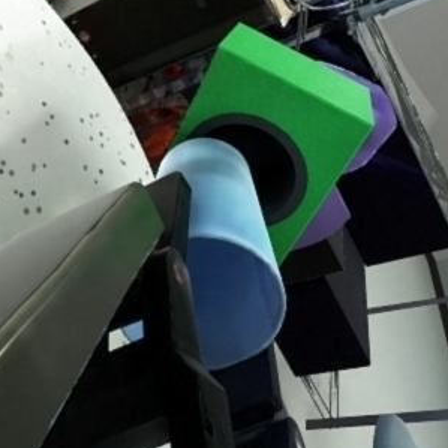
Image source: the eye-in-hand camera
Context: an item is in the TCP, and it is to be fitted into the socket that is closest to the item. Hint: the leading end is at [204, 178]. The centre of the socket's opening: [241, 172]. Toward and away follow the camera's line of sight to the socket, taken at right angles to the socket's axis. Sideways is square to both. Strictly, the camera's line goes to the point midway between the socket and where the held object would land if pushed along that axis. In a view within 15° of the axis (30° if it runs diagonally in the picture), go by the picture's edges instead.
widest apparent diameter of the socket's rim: 108 px
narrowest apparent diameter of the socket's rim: 91 px
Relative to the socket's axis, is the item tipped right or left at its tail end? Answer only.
right
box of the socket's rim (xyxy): [190, 123, 295, 218]
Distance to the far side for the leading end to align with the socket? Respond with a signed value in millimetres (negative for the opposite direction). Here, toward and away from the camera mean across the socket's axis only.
-6.8
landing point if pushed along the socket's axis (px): [207, 171]
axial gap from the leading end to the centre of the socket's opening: 5.4 mm
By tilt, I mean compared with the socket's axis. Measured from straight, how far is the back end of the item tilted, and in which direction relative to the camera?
5.5°, toward the camera
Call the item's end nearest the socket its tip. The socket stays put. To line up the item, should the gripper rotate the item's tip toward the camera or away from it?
Rotate the tip 5.5° toward the camera.
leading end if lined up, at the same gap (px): [239, 179]
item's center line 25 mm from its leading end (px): [202, 215]
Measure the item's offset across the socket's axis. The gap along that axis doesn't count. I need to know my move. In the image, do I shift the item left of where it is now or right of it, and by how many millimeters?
Right of it, 13.0 mm
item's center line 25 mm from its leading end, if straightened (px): [185, 214]
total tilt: 14.7°
